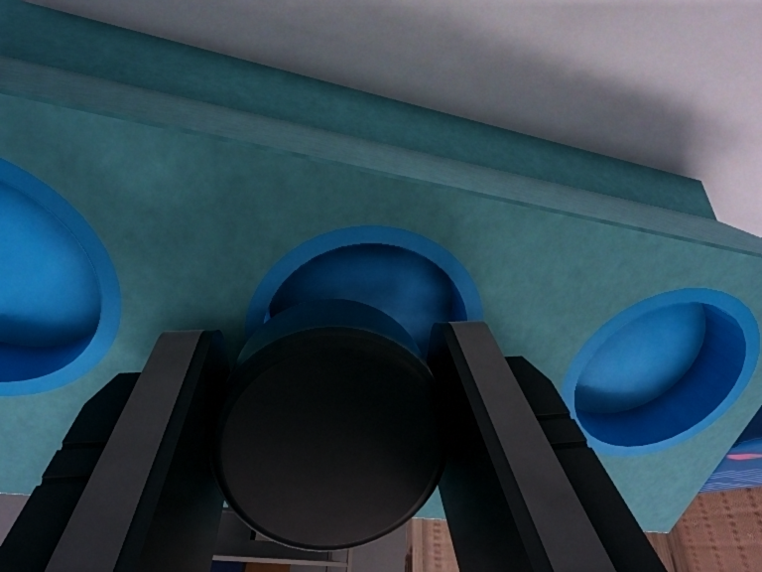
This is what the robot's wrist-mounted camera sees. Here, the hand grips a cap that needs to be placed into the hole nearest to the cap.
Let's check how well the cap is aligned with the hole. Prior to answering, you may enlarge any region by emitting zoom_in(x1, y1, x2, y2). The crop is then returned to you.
zoom_in(100, 140, 520, 560)
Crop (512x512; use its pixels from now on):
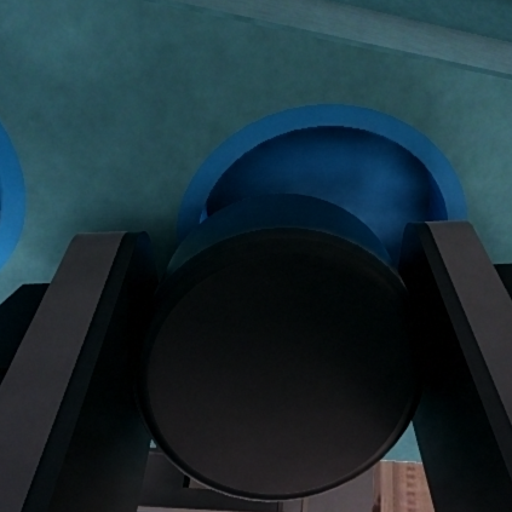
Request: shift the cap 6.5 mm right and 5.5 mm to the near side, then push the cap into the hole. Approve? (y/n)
No. Tilt the cap's tail end 15° to the far side, pivoting on its leading end. Then make that move, and slide it straight in.
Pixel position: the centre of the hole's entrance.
[326, 243]
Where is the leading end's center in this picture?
[282, 308]
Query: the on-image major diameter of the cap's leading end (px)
241 px
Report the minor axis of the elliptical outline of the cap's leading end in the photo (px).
221 px
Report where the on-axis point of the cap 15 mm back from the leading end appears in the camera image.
[283, 371]
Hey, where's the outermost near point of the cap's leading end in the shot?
[270, 192]
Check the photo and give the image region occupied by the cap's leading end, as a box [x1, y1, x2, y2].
[159, 193, 398, 415]
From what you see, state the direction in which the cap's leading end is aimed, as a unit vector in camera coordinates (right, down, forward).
[-0.11, -0.19, 0.97]
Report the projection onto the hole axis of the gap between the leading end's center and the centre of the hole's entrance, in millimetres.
5.8 mm
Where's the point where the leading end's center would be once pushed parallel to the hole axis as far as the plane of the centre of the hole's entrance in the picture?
[281, 281]
